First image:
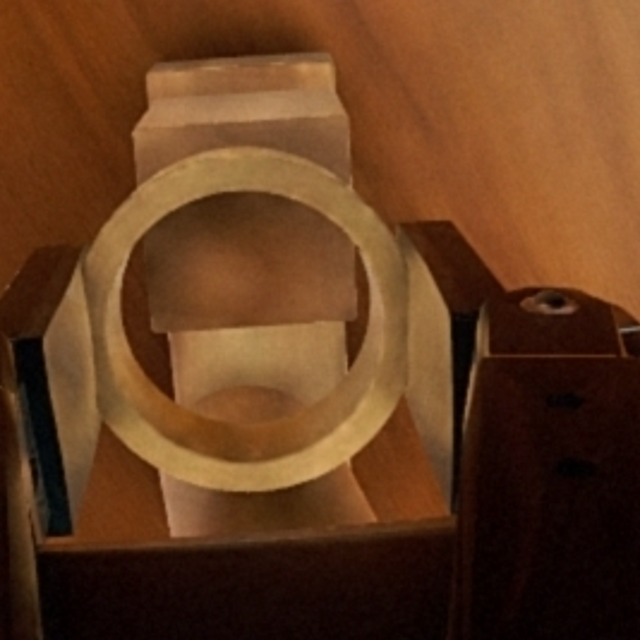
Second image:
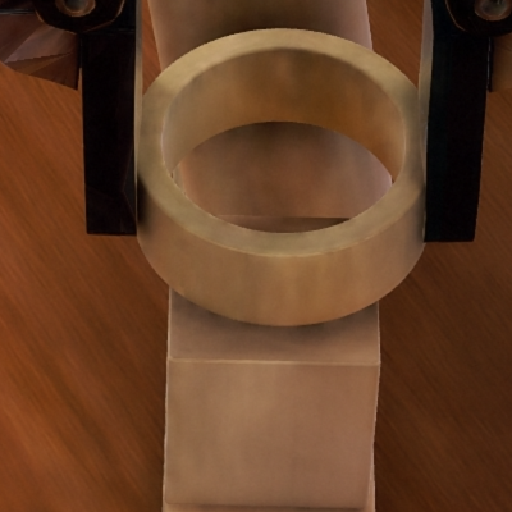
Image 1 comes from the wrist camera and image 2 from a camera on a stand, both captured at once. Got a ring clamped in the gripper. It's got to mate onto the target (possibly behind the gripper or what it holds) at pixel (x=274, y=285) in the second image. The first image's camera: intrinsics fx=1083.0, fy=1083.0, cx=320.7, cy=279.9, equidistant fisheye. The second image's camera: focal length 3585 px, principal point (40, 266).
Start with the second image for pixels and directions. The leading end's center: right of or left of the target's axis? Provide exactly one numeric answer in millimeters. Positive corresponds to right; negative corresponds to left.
+0.4
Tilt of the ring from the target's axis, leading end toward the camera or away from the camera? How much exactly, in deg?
6.8° away
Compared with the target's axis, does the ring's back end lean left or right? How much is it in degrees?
0.9° left
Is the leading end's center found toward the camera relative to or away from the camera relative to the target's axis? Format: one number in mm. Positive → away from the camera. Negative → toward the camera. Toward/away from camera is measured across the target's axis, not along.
+8.8
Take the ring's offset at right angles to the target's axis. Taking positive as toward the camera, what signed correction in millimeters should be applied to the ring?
+8.8 mm
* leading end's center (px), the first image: (245, 303)
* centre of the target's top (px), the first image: (247, 226)
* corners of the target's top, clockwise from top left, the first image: (129, 128), (349, 112), (359, 321), (151, 336)
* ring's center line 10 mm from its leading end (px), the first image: (245, 320)
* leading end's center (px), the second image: (281, 212)
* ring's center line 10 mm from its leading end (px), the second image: (282, 164)
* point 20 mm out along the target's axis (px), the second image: (279, 175)
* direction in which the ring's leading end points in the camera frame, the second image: [0.03, 0.64, 0.77]
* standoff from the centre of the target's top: 5.3 mm
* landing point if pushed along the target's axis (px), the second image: (279, 241)
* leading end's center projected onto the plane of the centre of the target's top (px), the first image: (245, 290)
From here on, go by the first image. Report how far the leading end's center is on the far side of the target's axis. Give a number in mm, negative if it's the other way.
+8.8
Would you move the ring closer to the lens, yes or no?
Yes
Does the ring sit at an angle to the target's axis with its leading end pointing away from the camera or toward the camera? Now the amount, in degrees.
6.9° away
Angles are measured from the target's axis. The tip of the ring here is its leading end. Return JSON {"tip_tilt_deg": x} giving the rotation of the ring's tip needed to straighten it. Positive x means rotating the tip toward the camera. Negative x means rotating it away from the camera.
{"tip_tilt_deg": 6.9}
